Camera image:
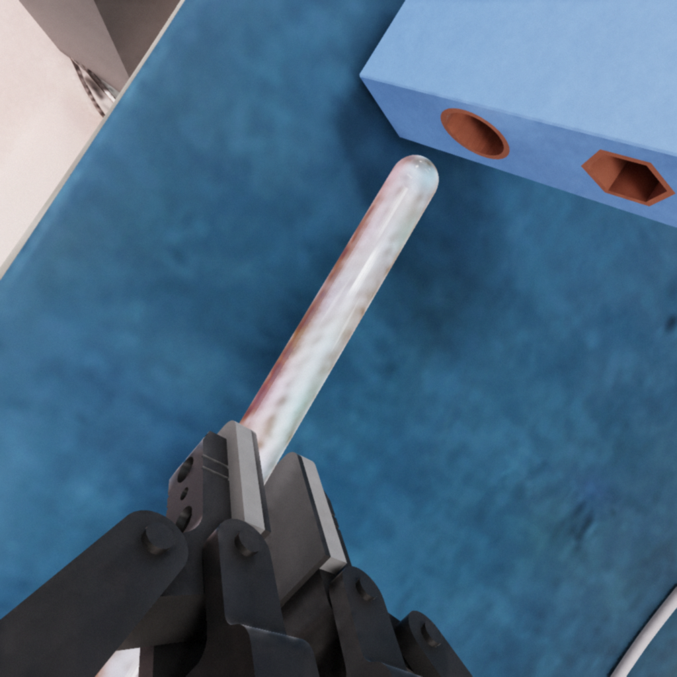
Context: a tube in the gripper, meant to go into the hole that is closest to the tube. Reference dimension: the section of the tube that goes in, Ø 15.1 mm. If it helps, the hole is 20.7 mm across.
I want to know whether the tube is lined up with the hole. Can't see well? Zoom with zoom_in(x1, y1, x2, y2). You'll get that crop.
zoom_in(290, 110, 610, 430)
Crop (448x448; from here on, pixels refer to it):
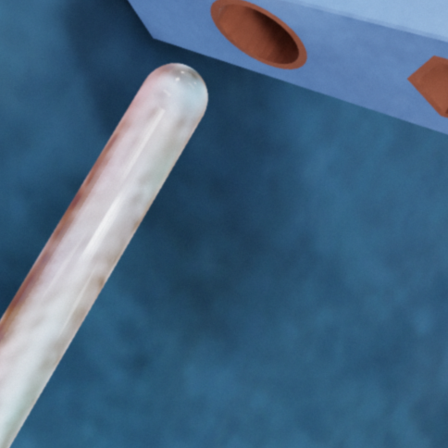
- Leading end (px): (189, 72)
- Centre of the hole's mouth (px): (257, 35)
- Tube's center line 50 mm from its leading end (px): (78, 259)
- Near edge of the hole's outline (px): (270, 17)
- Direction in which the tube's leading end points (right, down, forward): [0.50, -0.85, 0.14]
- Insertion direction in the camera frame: [0.54, -0.84, -0.06]
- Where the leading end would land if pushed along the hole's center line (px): (227, 13)
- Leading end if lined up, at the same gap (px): (220, 93)

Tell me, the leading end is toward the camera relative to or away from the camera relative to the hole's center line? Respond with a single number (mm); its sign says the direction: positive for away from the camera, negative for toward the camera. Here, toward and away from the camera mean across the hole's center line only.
-1

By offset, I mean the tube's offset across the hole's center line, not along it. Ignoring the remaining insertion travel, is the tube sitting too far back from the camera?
No.

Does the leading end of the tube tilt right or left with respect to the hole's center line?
Left

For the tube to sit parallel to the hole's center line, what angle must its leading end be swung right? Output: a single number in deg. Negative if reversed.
2

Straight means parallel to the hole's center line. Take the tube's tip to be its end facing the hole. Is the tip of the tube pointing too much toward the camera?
No

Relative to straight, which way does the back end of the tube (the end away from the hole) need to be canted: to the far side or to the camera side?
Far side
